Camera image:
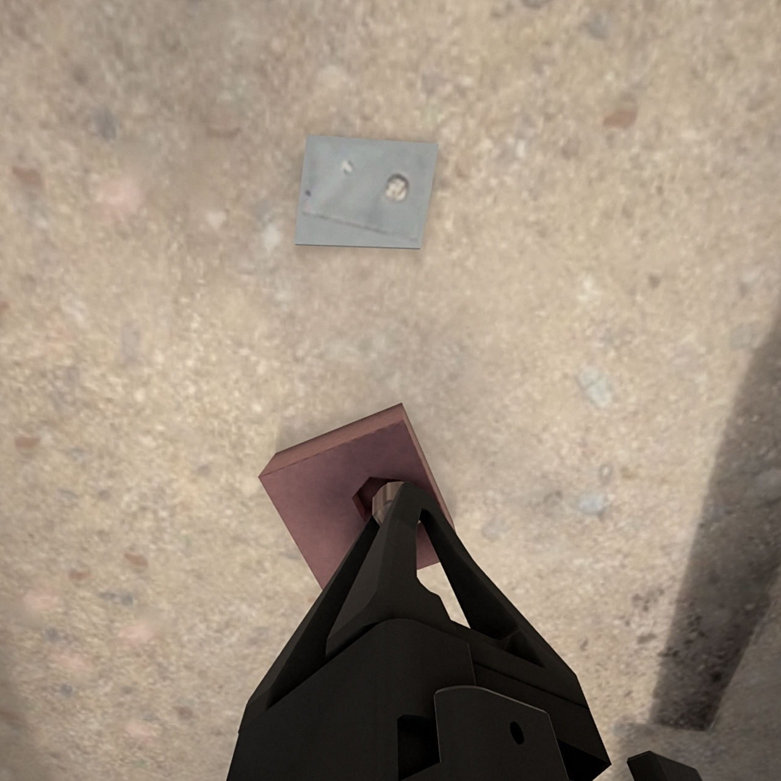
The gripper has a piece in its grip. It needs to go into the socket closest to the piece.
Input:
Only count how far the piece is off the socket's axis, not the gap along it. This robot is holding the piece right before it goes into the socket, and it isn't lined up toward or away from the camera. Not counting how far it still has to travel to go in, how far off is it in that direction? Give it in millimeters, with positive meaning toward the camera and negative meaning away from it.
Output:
+4.5 mm

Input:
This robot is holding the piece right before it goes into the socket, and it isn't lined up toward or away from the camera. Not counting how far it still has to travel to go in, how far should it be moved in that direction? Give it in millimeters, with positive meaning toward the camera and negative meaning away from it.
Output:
-4.5 mm

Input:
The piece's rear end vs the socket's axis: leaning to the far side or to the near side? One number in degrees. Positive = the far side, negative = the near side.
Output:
15

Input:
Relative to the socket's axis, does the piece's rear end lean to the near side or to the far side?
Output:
far side
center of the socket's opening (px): (381, 500)
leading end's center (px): (397, 496)
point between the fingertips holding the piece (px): (400, 504)
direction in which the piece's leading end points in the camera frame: [-0.03, -0.50, 0.87]
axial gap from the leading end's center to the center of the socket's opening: 3.7 mm
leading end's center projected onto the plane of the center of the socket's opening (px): (397, 492)
